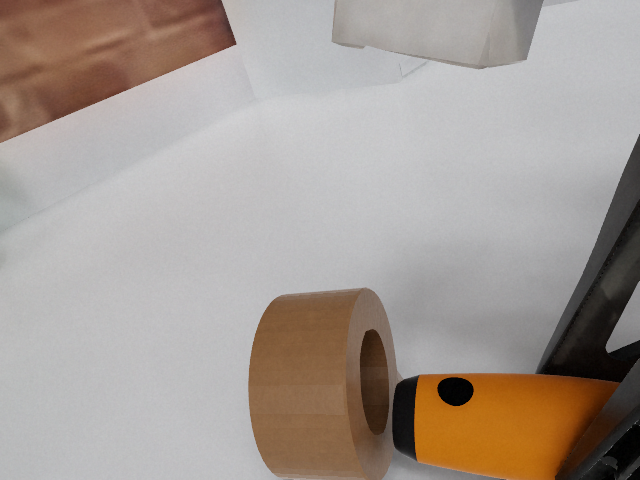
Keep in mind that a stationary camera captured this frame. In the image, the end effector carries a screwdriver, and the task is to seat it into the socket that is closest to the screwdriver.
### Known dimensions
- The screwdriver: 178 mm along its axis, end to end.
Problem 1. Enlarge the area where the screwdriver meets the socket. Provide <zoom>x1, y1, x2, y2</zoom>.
<zoom>260, 140, 600, 480</zoom>
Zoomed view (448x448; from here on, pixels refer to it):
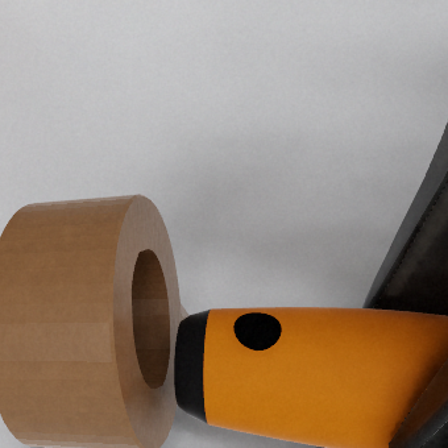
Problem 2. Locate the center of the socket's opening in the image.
[152, 317]
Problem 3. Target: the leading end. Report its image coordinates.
[180, 362]
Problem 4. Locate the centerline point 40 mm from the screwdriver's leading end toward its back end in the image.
[392, 381]
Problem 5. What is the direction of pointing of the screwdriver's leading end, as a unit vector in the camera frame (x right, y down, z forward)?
[-0.95, 0.02, 0.31]
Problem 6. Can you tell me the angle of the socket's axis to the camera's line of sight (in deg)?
74 degrees
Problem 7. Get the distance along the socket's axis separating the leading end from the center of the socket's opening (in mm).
4.0 mm
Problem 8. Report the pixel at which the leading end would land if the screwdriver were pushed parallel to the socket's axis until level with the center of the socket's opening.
[161, 362]
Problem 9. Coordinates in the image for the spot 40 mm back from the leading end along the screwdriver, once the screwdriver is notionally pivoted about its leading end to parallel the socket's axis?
[391, 364]
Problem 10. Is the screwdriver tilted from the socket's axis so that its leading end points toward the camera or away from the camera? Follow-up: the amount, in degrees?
Toward, 4 degrees
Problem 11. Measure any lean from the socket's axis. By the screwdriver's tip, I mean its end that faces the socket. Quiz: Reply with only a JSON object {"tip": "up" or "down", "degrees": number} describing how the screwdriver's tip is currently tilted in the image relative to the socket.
{"tip": "up", "degrees": 4}
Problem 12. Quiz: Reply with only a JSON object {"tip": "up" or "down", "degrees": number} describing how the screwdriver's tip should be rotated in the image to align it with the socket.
{"tip": "down", "degrees": 4}
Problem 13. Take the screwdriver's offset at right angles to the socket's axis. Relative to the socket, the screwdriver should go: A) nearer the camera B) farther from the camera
A
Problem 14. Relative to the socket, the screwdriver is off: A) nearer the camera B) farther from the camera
B
